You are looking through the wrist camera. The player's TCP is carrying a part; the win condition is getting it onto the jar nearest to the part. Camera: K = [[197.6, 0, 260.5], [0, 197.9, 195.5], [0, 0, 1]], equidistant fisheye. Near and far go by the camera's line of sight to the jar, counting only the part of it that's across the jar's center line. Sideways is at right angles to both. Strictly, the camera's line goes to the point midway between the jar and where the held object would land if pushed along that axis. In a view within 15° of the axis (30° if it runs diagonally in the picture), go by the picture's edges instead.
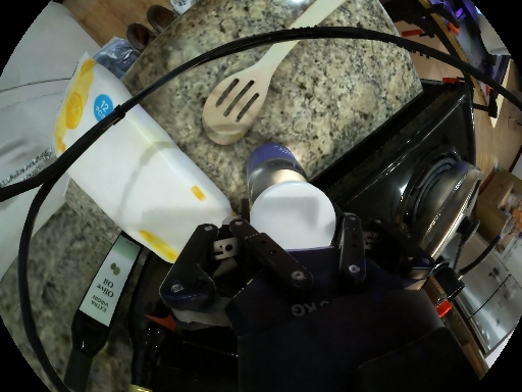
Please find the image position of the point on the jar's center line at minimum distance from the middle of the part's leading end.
(293, 227)
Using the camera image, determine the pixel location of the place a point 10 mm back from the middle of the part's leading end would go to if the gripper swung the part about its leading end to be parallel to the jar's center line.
(294, 232)
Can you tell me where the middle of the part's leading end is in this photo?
(291, 223)
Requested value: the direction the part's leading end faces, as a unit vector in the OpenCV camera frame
[-0.07, -0.18, 0.98]
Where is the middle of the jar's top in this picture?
(281, 197)
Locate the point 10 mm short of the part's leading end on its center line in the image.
(294, 228)
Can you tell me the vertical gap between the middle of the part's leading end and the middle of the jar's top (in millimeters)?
45.1 mm
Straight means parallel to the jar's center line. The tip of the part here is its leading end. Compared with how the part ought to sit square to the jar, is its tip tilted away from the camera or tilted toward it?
Away from the camera
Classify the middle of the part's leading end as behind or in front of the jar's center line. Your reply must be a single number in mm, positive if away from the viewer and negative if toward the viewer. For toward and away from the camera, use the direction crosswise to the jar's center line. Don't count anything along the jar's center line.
-4.0
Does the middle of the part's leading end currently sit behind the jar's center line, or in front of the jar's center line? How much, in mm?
in front, 4.0 mm
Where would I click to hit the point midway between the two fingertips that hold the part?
(284, 205)
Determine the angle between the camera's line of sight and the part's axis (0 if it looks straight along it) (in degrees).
22.4°
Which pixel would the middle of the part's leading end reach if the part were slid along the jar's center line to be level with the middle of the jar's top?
(280, 194)
